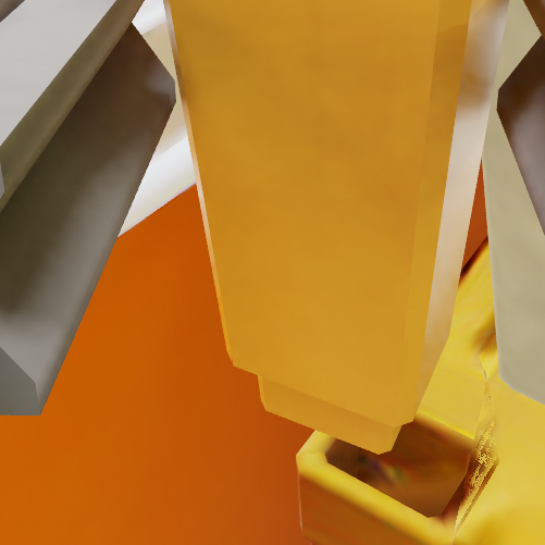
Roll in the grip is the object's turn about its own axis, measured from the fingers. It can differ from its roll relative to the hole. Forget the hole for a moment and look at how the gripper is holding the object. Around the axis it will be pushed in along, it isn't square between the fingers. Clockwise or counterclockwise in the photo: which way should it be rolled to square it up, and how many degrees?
counterclockwise, 23 degrees

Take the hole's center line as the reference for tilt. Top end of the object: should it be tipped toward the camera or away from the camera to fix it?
away

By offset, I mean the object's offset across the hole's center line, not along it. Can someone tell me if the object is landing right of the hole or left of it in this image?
It's landing left of it.

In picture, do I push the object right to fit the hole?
Yes

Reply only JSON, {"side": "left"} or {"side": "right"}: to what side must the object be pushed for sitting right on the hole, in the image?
{"side": "right"}

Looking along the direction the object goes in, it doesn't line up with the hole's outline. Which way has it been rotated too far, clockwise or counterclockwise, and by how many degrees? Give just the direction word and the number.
counterclockwise 9

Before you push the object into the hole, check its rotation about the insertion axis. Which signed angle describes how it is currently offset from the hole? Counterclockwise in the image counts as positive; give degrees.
+9°

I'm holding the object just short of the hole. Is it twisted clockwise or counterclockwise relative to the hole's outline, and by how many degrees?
Counterclockwise, 9 degrees.
